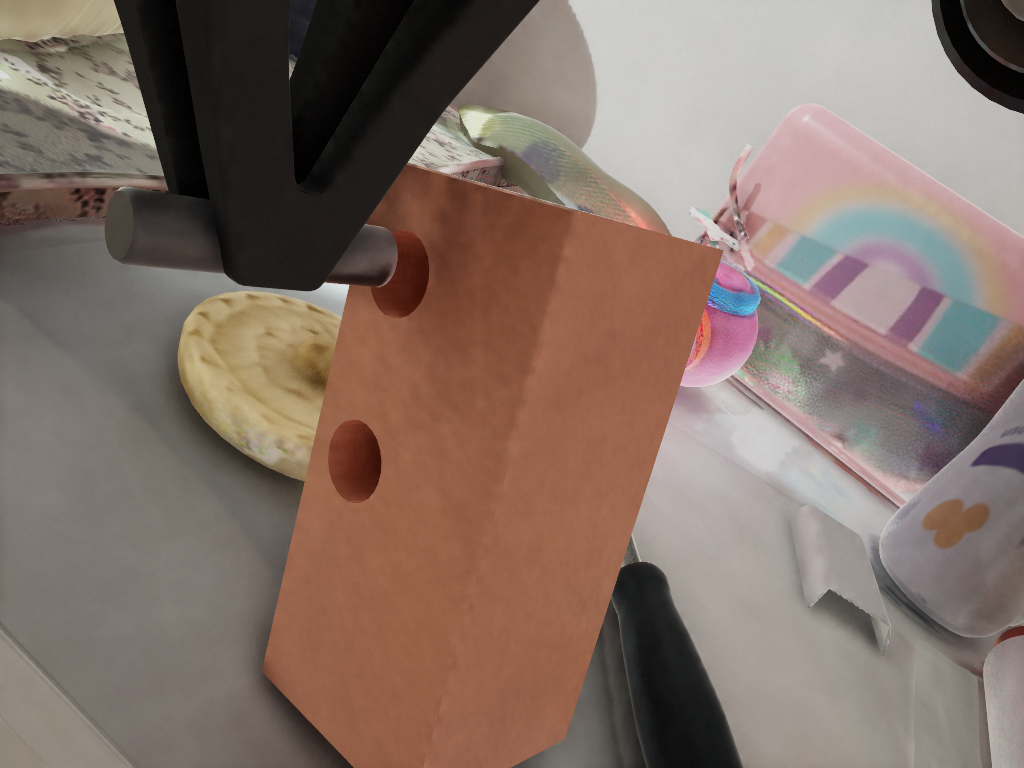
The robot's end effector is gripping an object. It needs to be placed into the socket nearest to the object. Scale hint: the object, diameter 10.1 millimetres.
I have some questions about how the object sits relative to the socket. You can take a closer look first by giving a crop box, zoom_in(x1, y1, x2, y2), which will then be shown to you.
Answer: zoom_in(320, 170, 510, 360)
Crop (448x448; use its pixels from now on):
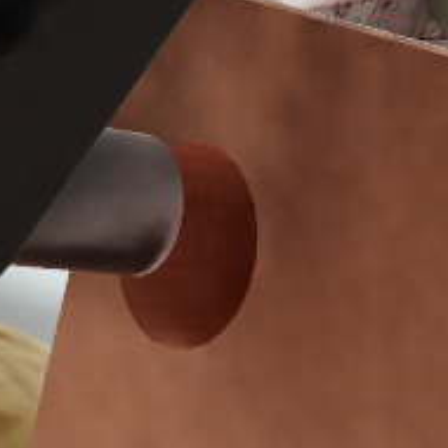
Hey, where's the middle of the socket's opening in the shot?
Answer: (185, 246)
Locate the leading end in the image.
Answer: (153, 207)
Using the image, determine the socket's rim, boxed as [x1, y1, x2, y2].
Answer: [117, 141, 257, 350]
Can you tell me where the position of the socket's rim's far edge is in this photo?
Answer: (118, 235)
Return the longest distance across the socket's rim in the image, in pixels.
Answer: 210
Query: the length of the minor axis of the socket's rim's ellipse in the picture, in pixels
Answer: 138
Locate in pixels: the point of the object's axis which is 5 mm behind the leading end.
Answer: (98, 200)
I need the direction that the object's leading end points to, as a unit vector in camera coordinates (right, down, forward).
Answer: [0.67, -0.02, 0.74]
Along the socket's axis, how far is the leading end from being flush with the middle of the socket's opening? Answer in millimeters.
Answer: 3.5 mm
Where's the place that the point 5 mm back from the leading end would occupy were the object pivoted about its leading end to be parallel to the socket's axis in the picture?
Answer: (99, 198)
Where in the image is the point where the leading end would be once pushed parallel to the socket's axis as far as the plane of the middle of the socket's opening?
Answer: (190, 213)
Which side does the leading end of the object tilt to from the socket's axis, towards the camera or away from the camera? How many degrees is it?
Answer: 1° towards
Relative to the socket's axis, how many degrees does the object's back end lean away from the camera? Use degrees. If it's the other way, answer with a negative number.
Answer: 1
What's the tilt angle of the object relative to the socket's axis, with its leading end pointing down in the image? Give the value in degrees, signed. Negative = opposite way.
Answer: -1
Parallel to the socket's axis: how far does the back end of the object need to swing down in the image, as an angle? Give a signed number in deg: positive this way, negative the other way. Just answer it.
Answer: -1
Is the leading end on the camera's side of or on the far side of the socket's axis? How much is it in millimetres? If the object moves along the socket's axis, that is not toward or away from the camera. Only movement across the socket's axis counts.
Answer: 0.1 mm to the camera's side
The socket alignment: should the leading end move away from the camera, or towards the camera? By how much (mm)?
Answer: 0.1 mm away
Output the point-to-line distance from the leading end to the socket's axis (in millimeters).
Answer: 2.4
